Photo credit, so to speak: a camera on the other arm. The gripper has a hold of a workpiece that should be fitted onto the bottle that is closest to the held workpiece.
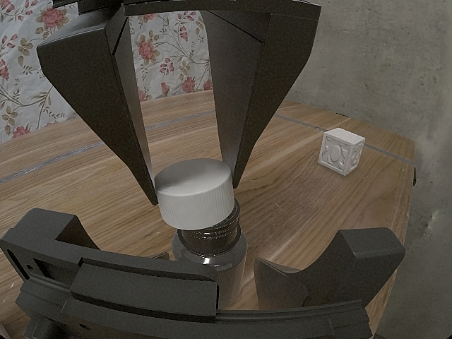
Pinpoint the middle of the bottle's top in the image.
(209, 205)

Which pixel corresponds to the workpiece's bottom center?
(197, 206)

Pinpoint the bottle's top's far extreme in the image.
(208, 187)

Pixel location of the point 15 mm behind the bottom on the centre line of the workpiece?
(192, 180)

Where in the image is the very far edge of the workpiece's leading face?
(198, 187)

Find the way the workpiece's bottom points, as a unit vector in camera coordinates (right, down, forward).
[0.10, 0.90, 0.43]

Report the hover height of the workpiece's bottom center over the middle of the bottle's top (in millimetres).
3.7 mm

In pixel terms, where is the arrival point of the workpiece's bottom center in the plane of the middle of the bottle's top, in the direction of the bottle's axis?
(197, 211)

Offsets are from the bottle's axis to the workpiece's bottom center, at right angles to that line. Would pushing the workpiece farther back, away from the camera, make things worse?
No

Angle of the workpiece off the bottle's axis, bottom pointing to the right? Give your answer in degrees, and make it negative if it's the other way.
8

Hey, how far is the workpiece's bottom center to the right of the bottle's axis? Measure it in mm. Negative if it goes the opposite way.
-6.0

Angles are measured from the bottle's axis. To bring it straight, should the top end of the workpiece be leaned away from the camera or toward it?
Lean it 4 degrees toward the camera.

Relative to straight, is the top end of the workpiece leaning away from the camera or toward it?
It leans 4 degrees away from the camera.

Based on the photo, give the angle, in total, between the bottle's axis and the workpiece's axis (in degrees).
9°
